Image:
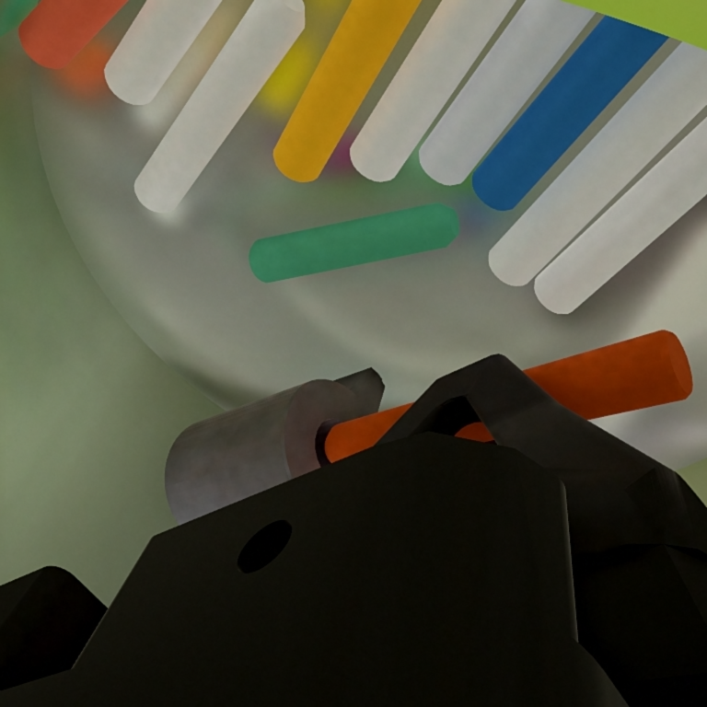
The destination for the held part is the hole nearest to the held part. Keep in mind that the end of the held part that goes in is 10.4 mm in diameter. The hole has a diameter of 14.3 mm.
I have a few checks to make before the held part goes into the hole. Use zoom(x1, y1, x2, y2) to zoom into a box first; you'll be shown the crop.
zoom(260, 390, 390, 520)
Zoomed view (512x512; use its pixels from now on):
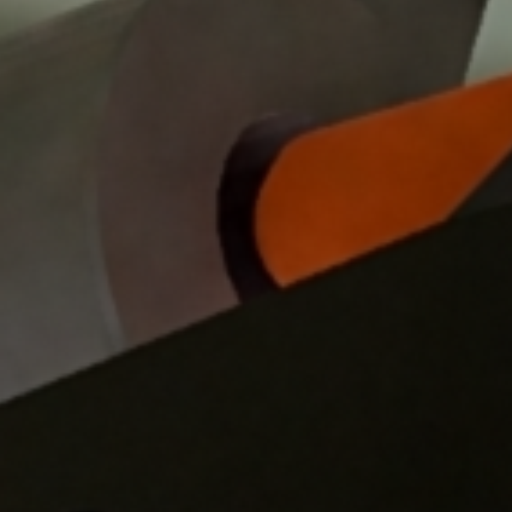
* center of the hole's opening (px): [306, 237]
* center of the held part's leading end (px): [297, 233]
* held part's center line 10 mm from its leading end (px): [434, 198]
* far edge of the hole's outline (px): [384, 215]
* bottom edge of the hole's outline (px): [339, 364]
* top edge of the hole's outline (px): [273, 111]
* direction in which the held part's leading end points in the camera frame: [-0.74, 0.27, 0.61]
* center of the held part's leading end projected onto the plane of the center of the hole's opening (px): [279, 237]
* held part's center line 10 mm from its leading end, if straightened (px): [436, 195]
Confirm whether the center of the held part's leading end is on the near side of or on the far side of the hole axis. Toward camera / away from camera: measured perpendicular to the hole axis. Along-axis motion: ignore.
near side
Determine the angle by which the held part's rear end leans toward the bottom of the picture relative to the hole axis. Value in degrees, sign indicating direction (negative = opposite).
1
